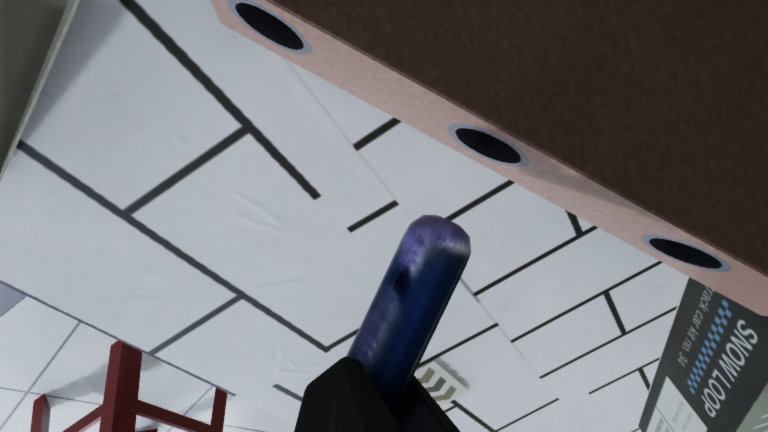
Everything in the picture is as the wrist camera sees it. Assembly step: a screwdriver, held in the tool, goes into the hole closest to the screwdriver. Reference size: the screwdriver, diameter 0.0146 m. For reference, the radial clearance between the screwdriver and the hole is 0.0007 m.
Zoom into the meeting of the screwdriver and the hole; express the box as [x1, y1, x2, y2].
[260, 40, 640, 420]
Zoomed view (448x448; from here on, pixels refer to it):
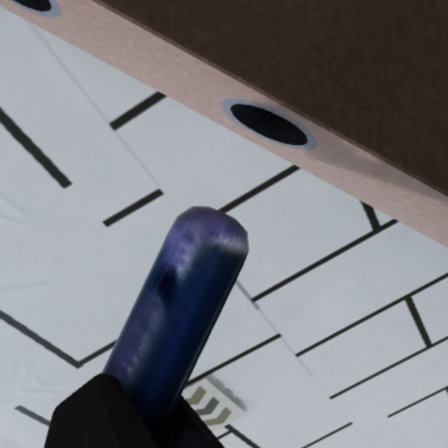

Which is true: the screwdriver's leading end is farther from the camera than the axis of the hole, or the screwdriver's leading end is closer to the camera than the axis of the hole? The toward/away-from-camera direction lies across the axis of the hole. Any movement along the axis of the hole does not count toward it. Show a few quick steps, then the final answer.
Leading end at (222, 213), hole at (268, 125)
Gap along the axis ≈ 20.0 mm
Pushed straight in, it lands at (270, 115)
Its miss has a component of 9.4 px closer to the camera
Scale that way ≈ 1.62 px/mm
Offset = 9.4 / 1.62 = 5.8 mm
So: closer

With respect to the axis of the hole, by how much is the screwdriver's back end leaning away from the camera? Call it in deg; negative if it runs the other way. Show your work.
If it were straight, the screwdriver would be seen about 82° from end-on
It's seen about 86° from end-on
Its back end leans 86 - 82 = 4° farther from the camera, so its leading end points closer to the camera
So: 4
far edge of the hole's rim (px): (263, 135)
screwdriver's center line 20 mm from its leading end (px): (174, 313)
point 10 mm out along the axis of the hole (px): (245, 171)
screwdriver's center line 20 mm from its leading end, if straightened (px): (173, 314)
